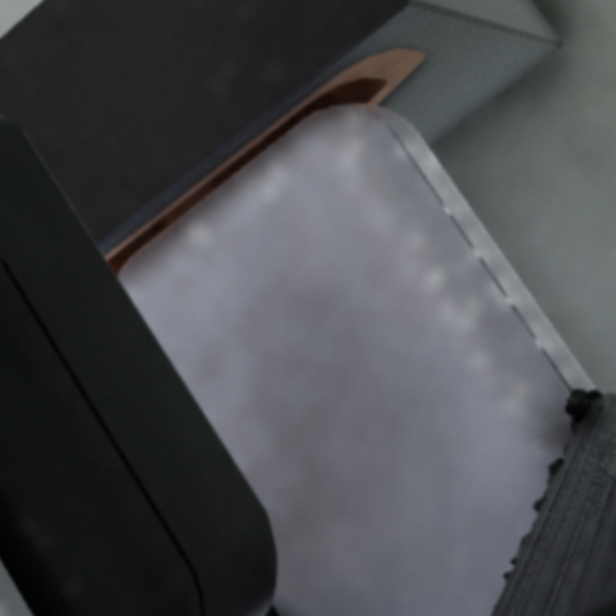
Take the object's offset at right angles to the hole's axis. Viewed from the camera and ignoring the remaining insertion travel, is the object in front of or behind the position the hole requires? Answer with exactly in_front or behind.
in_front
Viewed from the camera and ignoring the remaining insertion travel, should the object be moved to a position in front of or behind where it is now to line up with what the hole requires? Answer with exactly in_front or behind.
behind
